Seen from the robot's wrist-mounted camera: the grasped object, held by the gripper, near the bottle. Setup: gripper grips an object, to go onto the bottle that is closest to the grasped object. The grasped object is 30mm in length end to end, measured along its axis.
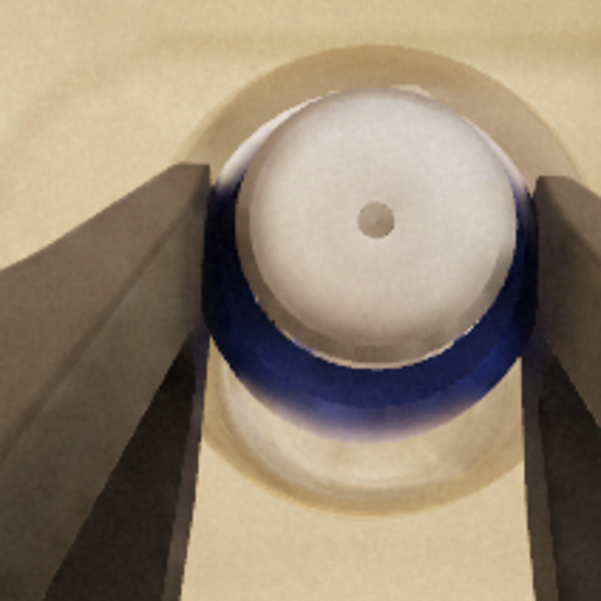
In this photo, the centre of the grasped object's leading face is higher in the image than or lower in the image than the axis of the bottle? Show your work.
Leading end at (366, 284), bottle at (381, 191)
Gap along the axis ≈ 12.0 mm
Pushed straight on, it lands at (364, 302)
Its miss has a component of 110.9 px down in the image
Scale that way ≈ 10.87 px/mm
Offset = 110.9 / 10.87 = 10.2 mm
=> Lower
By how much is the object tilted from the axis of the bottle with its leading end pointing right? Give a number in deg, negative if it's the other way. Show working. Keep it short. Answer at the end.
Leading end at (366, 284)
30 mm back along its center line: (376, 220)
If it were straight, that would be at (371, 220)
The difference has a component of 4.3 px right
At about 15.45 px/mm, that's 4.3 / 15.45 = 0.3 mm
Its back end leans asin(0.3 / 30) = 1° that way, so its leading end points left
=> -1
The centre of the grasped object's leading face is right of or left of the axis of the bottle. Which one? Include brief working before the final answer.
Leading end at (366, 284), bottle at (381, 191)
Gap along the axis ≈ 12.0 mm
Pushed straight on, it lands at (364, 302)
Its miss has a component of 17.6 px left
Scale that way ≈ 11.02 px/mm
Offset = 17.6 / 11.02 = 1.6 mm
=> Left
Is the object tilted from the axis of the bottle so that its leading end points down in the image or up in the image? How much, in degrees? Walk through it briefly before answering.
Leading end at (366, 284)
30 mm back along its center line: (376, 220)
If it were straight, that would be at (371, 220)
The difference has a component of 0.4 px down in the image
At about 15.19 px/mm, that's 0.4 / 15.19 = 0.0 mm
Its back end leans asin(0.0 / 30) = 0° that way
=> 0 degrees
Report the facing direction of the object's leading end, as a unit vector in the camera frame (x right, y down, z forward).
[0.02, 0.18, 0.98]
